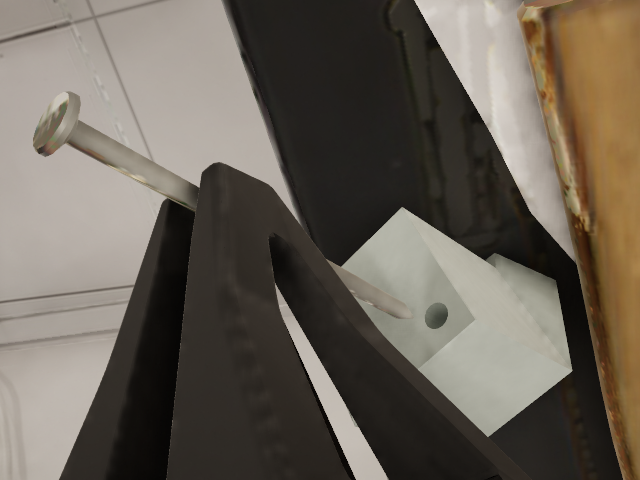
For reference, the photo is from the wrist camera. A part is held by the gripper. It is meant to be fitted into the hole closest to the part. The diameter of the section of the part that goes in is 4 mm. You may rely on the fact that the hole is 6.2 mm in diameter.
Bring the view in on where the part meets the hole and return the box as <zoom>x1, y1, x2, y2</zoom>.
<zoom>320, 240, 480, 400</zoom>
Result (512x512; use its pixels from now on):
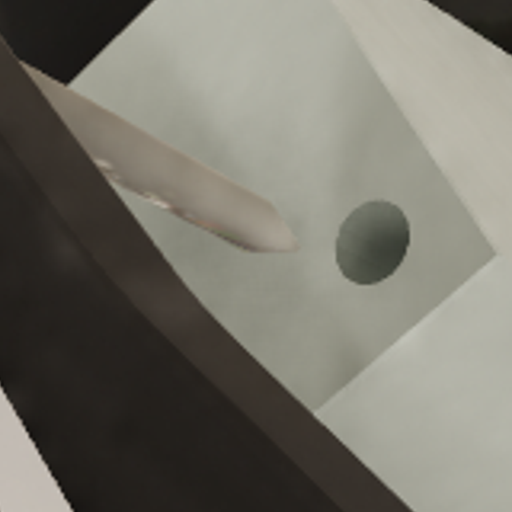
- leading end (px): (295, 247)
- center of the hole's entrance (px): (371, 242)
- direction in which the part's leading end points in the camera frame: [0.66, 0.39, 0.64]
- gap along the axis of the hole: 3.8 mm
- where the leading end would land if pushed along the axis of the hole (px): (326, 262)
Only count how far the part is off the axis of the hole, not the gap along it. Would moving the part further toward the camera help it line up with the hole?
Yes
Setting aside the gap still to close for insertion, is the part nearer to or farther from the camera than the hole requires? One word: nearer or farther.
farther
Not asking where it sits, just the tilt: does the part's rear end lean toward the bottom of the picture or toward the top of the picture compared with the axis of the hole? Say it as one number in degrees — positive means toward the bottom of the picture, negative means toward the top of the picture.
-2
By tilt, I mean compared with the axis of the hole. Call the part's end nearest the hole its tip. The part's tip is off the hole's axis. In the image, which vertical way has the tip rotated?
Down
